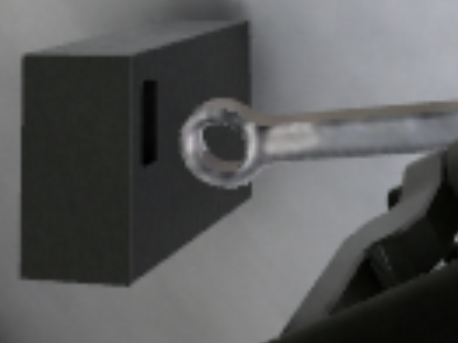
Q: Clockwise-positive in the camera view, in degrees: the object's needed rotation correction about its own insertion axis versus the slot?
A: 18°

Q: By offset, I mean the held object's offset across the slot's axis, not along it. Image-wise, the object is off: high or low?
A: Low

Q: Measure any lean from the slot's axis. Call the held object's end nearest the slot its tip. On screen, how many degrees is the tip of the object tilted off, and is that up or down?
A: 5°, down

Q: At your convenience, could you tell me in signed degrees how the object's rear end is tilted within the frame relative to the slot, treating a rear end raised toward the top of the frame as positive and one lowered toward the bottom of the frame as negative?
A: +5°

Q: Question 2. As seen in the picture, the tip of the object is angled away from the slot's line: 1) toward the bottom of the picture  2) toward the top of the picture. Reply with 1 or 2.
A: 1

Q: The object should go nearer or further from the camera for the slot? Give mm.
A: Further, 9.5 mm.

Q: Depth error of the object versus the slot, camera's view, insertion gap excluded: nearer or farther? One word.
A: nearer

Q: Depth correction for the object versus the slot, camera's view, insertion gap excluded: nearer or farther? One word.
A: farther
